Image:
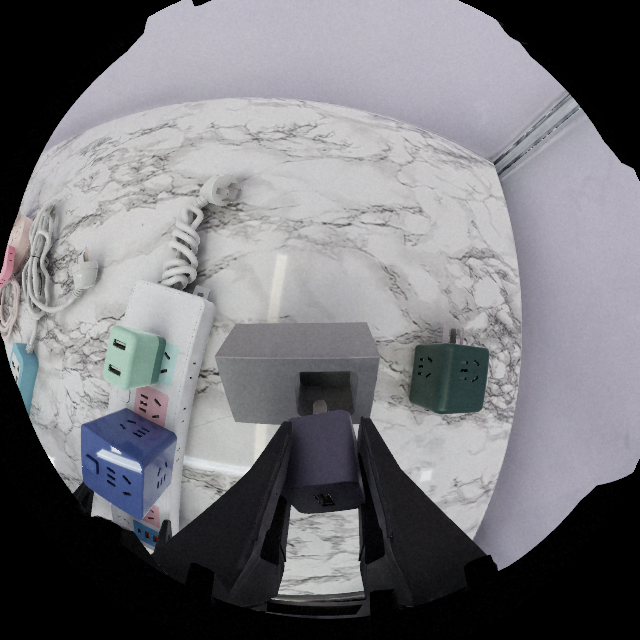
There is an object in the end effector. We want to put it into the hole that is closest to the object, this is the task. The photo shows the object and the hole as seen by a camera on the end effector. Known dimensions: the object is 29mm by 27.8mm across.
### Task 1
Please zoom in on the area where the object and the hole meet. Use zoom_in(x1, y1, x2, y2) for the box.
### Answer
zoom_in(230, 340, 420, 530)
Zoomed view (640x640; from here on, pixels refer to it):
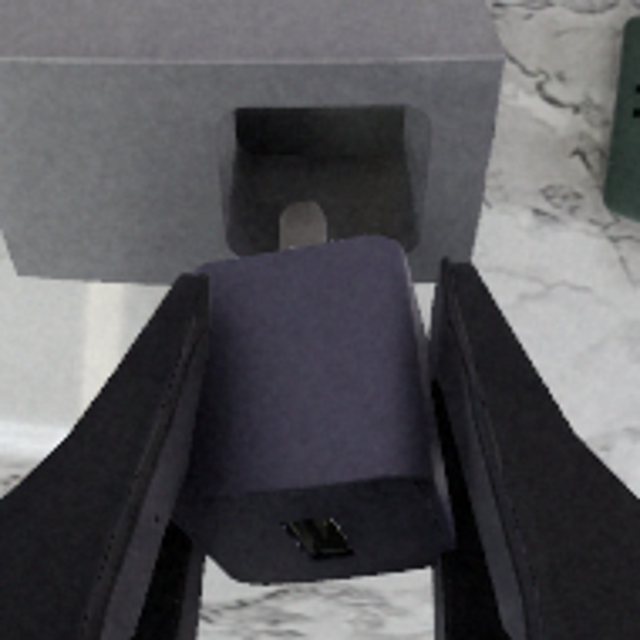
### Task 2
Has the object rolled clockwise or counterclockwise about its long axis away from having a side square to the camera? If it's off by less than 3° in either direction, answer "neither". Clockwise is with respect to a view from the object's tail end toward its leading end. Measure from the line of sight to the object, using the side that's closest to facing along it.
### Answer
counterclockwise
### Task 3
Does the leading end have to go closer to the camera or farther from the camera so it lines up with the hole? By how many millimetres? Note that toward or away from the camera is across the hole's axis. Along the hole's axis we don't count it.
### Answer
closer, 1 mm
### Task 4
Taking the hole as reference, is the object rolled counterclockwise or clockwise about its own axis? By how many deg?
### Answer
counterclockwise, 14°
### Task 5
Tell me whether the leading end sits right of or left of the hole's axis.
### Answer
left
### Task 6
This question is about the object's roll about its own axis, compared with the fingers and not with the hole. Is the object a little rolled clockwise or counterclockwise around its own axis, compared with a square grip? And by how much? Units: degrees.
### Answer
counterclockwise, 14°
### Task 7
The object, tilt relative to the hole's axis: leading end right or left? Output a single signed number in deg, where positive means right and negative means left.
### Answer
0
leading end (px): [312, 233]
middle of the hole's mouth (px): [323, 190]
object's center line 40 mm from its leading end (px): [318, 472]
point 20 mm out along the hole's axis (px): [327, 287]
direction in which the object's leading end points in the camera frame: [-0.01, -0.42, 0.91]
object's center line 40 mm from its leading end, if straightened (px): [317, 473]
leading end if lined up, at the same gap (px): [325, 230]
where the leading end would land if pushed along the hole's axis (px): [312, 193]
